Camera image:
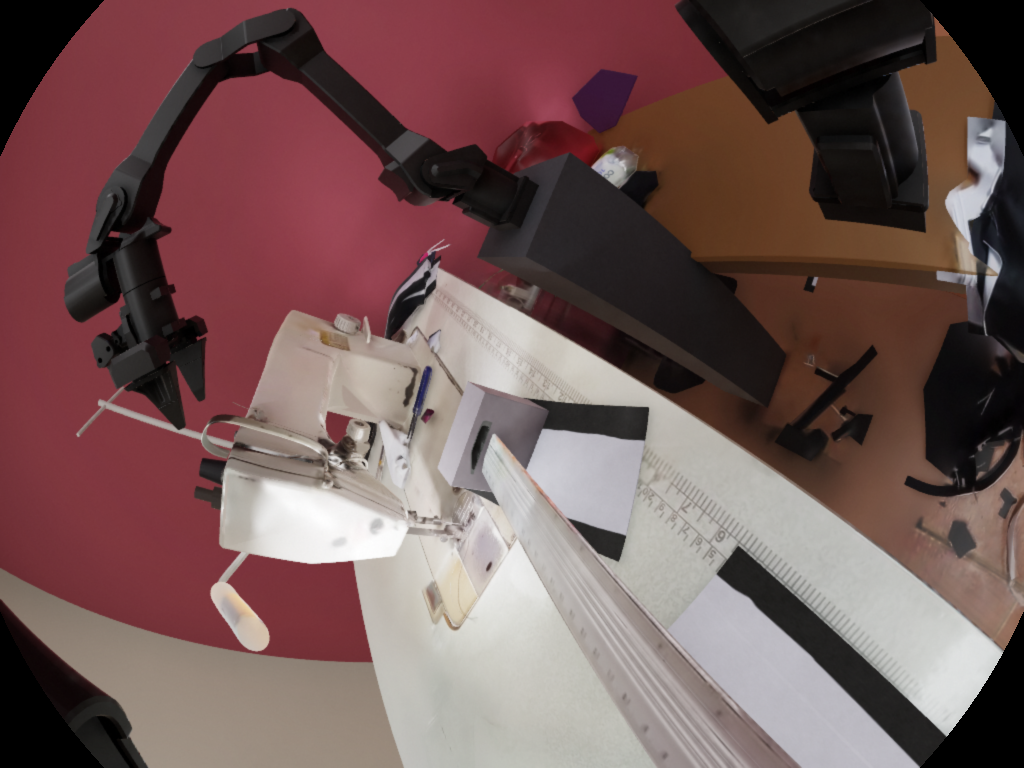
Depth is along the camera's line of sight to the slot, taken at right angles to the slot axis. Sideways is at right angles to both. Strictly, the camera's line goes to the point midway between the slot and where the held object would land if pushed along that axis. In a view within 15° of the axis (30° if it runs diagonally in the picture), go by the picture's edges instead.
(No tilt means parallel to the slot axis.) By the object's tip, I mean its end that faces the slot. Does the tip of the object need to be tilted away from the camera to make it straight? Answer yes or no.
no
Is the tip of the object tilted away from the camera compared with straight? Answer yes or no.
yes
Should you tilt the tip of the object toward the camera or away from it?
toward
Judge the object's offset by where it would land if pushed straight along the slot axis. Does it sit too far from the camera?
Yes.
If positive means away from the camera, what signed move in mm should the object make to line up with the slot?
-6 mm
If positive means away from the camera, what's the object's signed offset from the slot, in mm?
+6 mm
